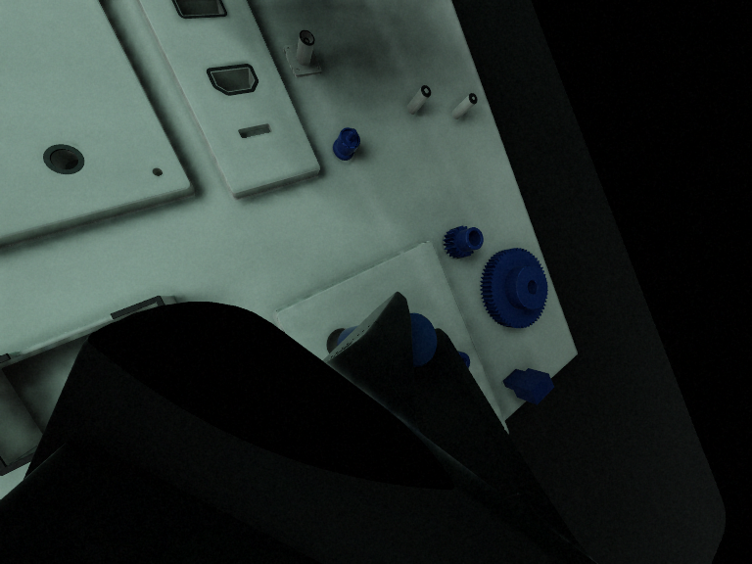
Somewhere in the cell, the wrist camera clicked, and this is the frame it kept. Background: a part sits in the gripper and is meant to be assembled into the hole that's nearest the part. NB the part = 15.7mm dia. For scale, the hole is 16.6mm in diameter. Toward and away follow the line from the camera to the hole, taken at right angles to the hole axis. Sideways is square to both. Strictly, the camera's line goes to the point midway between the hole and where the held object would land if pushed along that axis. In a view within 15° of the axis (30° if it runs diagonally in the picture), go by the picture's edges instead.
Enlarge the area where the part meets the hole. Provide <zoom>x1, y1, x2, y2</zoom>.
<zoom>270, 250, 450, 430</zoom>
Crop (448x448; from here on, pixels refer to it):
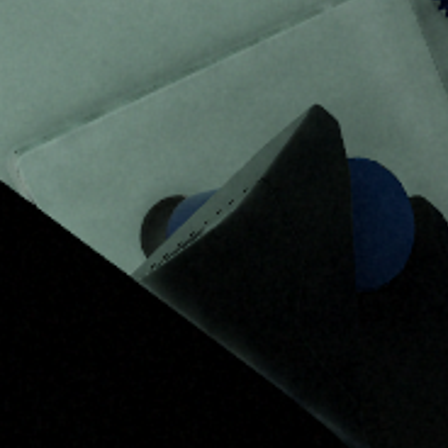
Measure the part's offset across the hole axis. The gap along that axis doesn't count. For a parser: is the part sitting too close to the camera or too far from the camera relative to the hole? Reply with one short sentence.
It is too close to the camera.
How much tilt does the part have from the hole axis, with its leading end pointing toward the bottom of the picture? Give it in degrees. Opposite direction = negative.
+11
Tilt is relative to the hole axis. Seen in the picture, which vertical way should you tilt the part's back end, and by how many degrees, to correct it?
Down, 11°
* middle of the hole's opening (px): (177, 233)
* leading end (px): (206, 236)
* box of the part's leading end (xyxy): [164, 192, 245, 281]
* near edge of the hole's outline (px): (145, 216)
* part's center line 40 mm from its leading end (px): (324, 226)
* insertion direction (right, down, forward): [-0.39, 0.05, 0.92]
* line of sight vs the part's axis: 22°
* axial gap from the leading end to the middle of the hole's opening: 31.4 mm
